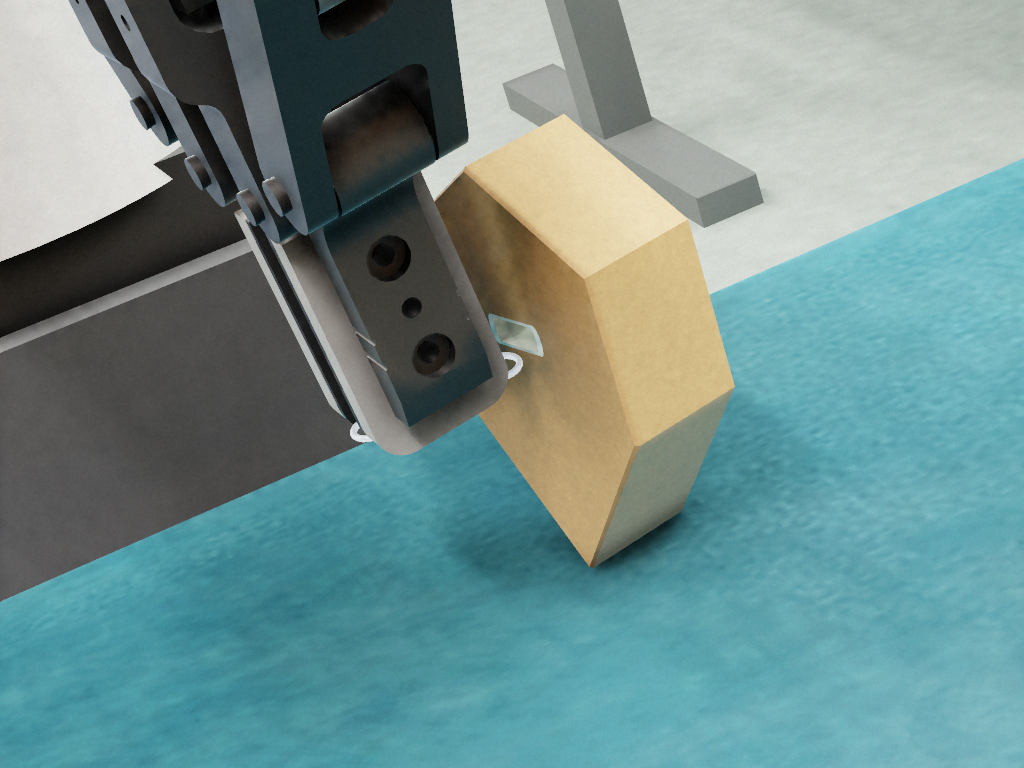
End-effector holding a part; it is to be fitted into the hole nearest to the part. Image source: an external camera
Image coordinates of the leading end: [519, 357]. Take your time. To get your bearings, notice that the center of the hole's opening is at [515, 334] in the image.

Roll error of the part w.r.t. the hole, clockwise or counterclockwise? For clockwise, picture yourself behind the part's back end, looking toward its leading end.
Clockwise
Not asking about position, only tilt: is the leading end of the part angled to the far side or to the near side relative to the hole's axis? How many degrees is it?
10° to the near side
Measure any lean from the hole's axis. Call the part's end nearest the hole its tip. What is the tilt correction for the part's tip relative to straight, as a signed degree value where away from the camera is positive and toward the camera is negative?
+10°
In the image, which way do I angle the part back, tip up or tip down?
Tip up
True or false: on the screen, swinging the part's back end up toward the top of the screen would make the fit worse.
True
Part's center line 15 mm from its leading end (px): [431, 400]
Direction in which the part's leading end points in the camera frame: [0.86, -0.43, 0.28]
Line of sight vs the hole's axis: 63°
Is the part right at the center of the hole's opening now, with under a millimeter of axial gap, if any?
Yes
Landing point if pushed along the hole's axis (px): [523, 354]
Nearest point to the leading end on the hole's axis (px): [511, 337]
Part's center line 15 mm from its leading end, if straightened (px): [440, 403]
